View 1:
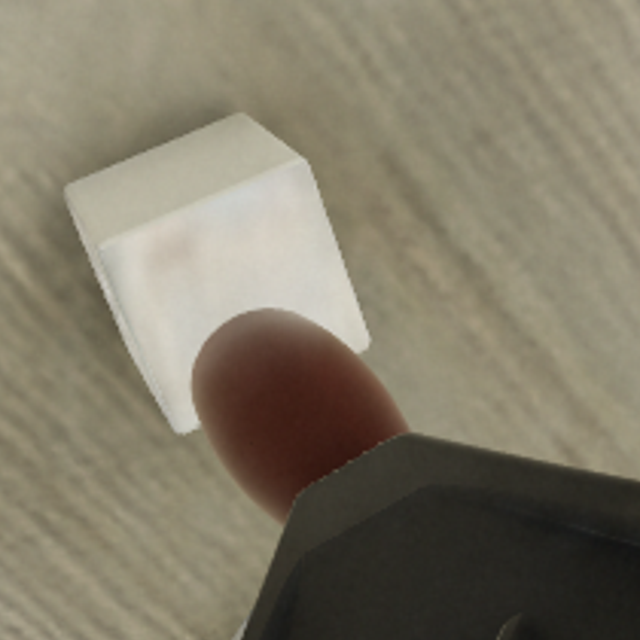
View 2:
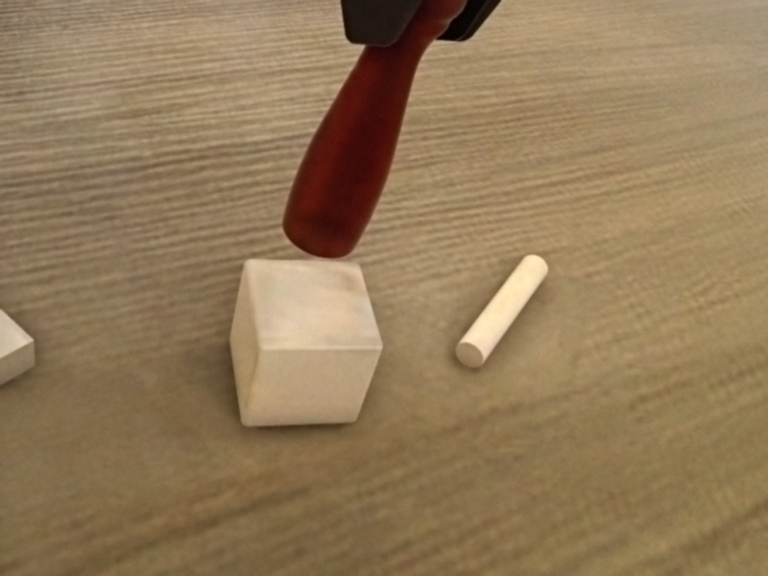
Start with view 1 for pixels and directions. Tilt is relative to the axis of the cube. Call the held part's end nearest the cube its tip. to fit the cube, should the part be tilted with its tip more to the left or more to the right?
left
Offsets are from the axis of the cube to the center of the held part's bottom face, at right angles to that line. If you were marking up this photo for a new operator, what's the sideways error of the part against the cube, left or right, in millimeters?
Left, 2.9 mm
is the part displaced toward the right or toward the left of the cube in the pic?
toward the left
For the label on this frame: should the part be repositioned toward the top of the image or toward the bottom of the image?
Top
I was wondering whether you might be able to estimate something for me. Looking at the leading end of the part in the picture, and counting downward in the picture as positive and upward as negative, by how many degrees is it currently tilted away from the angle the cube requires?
+6°
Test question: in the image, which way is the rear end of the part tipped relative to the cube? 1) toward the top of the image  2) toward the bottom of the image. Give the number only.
1
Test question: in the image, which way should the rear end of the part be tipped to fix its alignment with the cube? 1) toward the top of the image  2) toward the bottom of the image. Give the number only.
2
